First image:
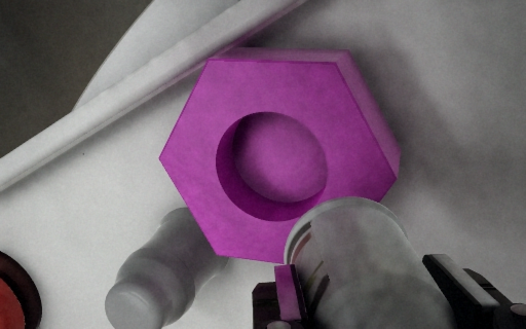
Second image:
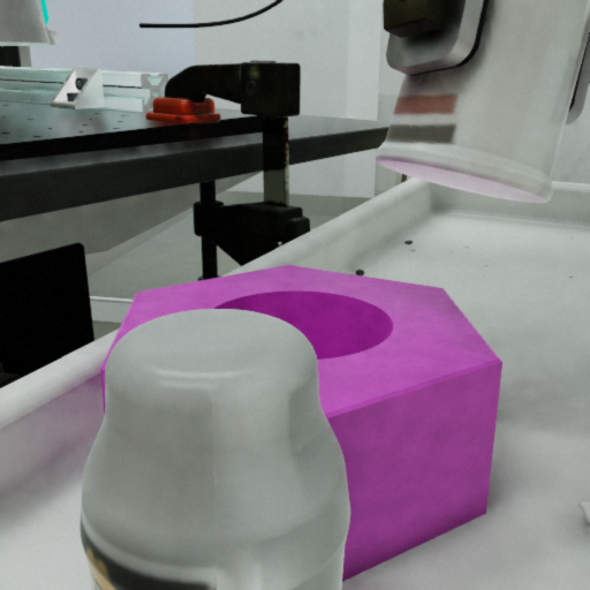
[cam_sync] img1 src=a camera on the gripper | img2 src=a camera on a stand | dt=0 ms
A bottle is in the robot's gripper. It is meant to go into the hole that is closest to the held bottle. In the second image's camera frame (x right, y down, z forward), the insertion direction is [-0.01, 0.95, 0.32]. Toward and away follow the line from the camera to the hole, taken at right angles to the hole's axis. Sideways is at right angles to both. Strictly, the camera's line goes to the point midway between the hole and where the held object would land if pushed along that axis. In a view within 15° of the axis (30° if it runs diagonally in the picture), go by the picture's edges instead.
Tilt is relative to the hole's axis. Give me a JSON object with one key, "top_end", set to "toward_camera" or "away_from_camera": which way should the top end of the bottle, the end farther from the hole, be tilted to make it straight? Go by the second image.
{"top_end": "toward_camera"}
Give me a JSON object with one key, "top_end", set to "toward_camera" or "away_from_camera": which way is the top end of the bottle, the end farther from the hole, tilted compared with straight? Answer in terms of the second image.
{"top_end": "away_from_camera"}
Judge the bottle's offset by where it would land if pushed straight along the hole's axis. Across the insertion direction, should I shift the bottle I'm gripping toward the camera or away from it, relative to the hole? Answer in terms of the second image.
I should shift it toward the camera.
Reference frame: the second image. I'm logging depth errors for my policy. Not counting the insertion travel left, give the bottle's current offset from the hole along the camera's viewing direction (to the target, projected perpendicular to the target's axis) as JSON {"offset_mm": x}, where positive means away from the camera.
{"offset_mm": 11.1}
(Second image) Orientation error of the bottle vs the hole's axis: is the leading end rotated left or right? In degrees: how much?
Left, 12 deg
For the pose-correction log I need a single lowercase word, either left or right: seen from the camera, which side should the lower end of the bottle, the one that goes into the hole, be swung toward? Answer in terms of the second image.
right
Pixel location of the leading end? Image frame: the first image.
(345, 254)
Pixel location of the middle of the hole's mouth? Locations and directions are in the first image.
(270, 168)
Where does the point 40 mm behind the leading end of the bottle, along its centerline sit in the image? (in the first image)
(373, 319)
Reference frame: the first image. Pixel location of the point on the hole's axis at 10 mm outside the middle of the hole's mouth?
(263, 176)
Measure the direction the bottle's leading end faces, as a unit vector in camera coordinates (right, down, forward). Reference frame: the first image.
[-0.04, -0.28, 0.96]
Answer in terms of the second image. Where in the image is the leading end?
(459, 182)
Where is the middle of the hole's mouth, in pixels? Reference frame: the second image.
(297, 321)
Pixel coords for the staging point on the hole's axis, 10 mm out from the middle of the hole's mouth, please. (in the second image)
(297, 284)
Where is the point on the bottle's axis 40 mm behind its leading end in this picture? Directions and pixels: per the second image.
(504, 21)
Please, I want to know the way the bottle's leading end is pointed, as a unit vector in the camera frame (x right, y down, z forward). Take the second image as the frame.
[-0.25, 0.96, 0.11]
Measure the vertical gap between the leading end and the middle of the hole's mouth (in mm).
34.8 mm
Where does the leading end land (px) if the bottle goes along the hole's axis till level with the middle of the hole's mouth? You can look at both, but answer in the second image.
(449, 313)
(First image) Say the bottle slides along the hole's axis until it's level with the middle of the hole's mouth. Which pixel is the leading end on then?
(357, 214)
